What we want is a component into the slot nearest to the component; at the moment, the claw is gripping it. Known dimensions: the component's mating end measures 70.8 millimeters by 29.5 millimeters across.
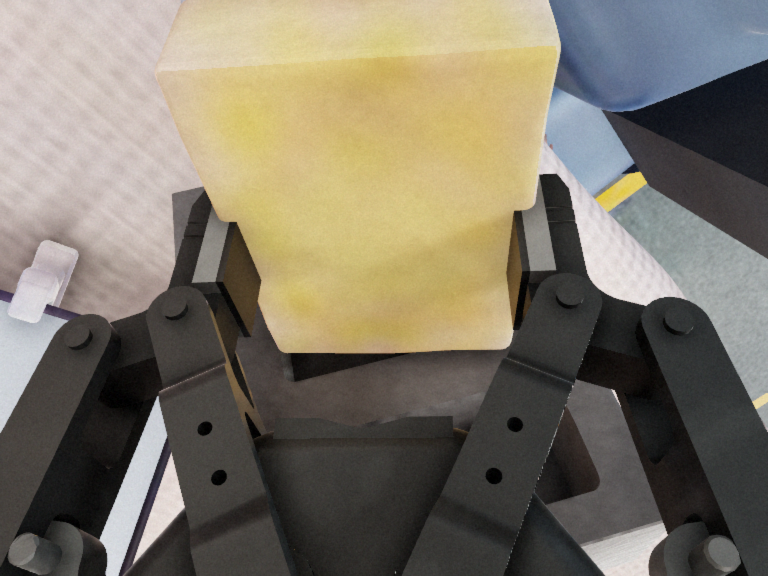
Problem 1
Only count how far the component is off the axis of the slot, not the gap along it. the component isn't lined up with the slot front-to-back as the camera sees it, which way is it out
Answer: forward, toward the camera

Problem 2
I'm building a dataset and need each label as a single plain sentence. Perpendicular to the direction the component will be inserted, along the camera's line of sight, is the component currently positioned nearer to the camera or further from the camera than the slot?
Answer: It is positioned nearer to the camera.

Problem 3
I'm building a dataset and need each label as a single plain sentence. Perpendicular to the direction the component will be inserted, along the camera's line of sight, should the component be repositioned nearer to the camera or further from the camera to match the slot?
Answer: It should be repositioned further from the camera.

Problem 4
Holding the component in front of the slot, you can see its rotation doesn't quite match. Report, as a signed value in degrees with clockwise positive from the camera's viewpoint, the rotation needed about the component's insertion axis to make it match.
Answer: -16 degrees

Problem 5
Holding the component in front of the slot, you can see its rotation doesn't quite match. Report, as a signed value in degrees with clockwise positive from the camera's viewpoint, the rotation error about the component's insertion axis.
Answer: +16 degrees
